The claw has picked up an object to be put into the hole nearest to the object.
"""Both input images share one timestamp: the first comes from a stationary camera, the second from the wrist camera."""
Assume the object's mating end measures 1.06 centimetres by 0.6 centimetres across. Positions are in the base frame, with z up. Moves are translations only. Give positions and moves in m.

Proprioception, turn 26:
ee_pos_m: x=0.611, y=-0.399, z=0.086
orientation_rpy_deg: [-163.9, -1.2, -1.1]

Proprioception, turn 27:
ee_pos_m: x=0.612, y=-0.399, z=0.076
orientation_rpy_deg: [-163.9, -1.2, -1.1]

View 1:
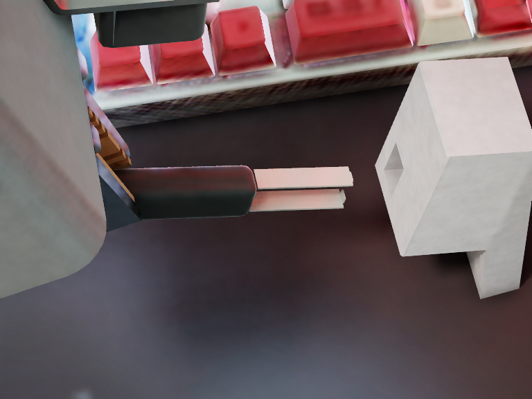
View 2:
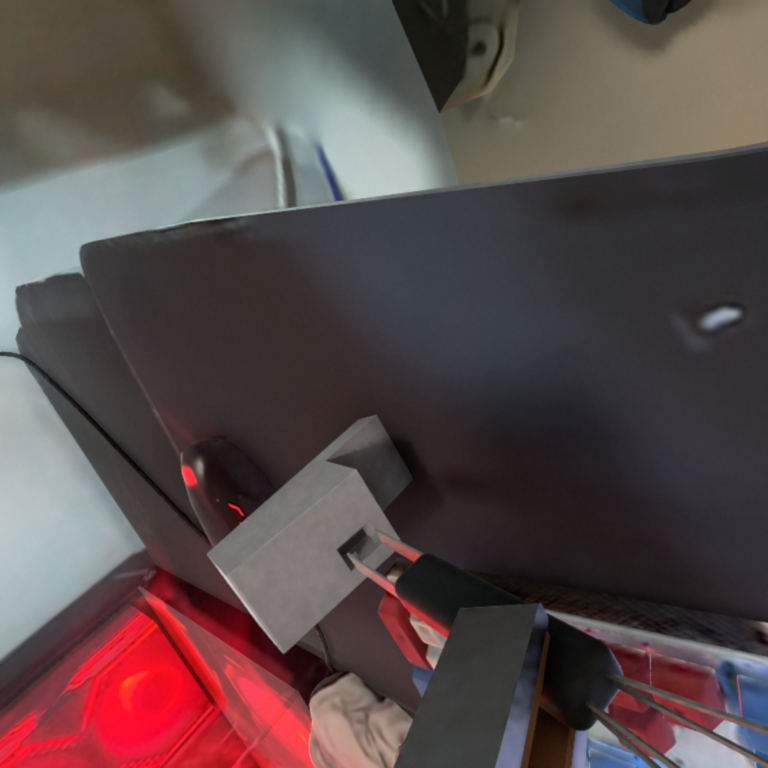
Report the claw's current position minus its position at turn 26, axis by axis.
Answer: x=0.001, y=0.000, z=-0.010
